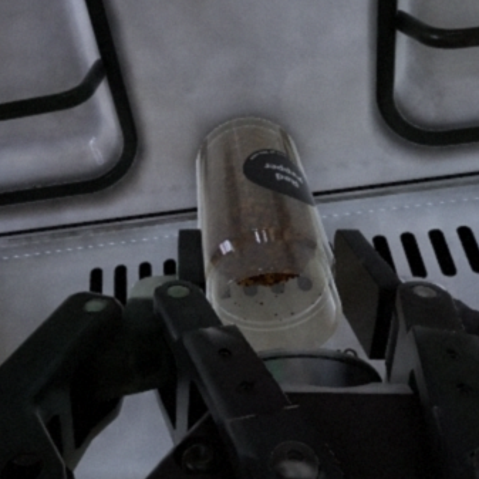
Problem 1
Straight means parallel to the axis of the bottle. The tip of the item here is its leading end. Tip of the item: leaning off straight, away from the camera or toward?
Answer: Toward
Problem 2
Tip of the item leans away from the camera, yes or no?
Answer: No
